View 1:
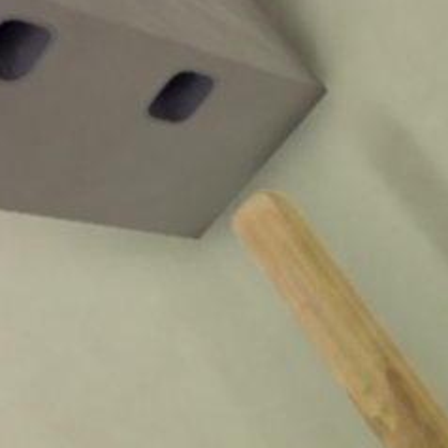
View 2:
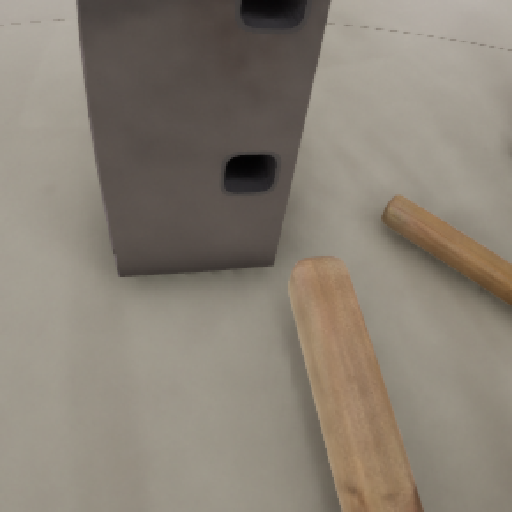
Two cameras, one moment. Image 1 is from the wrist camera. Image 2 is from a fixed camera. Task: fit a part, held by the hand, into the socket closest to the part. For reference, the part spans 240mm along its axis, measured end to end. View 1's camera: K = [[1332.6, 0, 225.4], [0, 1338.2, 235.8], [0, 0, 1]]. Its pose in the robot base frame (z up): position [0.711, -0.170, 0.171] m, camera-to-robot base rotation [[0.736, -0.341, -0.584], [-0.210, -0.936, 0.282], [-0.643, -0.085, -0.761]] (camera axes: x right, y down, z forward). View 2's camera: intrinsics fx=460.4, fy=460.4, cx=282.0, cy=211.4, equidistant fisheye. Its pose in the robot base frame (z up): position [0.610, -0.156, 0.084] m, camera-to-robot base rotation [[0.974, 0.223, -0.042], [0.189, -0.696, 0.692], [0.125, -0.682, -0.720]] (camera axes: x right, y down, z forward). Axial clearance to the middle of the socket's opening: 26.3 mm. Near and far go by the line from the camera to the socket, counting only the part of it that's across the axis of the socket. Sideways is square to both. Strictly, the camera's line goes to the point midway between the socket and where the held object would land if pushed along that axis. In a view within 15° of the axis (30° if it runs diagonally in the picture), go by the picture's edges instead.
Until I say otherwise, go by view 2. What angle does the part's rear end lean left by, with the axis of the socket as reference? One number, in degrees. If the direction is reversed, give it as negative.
1

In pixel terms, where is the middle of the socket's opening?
(250, 174)

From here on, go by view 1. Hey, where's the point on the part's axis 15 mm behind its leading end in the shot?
(315, 290)

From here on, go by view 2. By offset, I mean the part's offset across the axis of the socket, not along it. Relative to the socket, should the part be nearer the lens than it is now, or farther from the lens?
Farther

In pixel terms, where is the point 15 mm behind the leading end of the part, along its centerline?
(343, 372)

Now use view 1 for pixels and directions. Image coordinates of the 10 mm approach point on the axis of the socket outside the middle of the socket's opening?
(214, 144)

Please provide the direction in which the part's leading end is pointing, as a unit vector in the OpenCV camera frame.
[-0.51, -0.73, 0.45]

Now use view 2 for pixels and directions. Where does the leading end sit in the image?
(313, 267)

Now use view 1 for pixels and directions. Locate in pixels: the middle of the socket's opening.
(181, 97)

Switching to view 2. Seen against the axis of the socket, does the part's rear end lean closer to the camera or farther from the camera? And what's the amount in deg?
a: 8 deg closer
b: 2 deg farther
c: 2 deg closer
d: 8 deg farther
b

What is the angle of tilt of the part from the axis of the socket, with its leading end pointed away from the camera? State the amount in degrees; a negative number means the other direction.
-2

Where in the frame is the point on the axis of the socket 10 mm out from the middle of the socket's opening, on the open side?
(260, 215)

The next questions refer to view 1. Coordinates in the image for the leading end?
(254, 204)

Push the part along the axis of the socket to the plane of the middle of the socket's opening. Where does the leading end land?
(161, 70)

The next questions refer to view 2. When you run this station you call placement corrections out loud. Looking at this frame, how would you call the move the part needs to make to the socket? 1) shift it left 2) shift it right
1

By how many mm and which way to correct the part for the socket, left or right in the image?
5 mm left

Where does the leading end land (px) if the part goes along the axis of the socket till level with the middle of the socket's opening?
(273, 142)

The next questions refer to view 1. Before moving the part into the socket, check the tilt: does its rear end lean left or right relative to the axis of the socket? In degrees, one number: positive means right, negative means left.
1

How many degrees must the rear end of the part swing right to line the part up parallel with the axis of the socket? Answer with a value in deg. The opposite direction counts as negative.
-1
